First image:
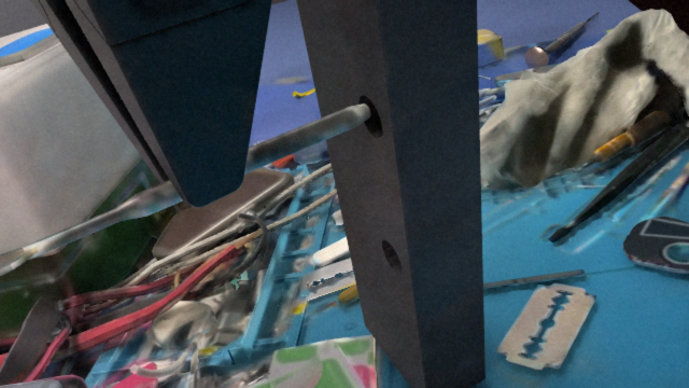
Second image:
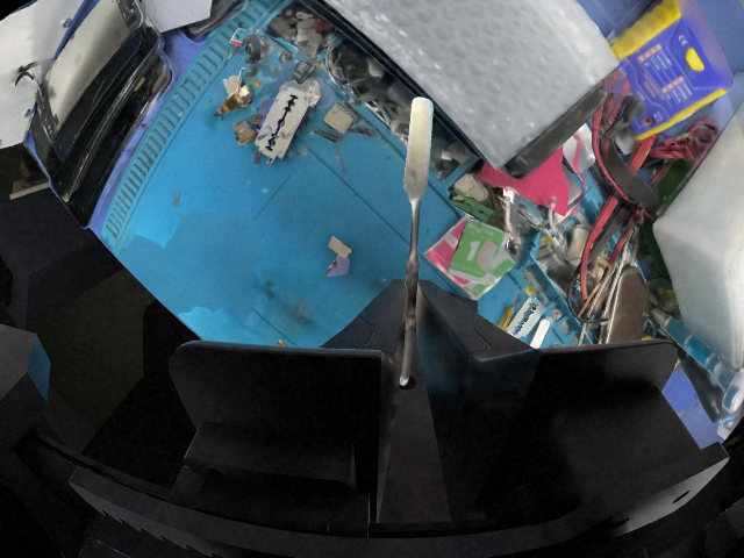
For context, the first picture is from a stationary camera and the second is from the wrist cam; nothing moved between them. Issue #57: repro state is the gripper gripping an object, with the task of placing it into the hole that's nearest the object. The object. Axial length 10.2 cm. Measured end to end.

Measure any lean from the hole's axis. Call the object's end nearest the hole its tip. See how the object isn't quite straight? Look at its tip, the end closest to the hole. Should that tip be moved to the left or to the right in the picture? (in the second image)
Left
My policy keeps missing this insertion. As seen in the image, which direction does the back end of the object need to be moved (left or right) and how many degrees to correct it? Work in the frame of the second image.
Right, 10 degrees
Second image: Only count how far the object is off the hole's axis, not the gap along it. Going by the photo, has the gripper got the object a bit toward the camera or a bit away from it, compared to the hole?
A bit toward the camera, 2.3 mm.
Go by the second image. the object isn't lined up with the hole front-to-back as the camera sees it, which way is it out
forward, toward the camera
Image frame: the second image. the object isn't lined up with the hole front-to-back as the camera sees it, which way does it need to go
back, away from the camera
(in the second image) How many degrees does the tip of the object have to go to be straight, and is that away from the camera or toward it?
6°, toward the camera
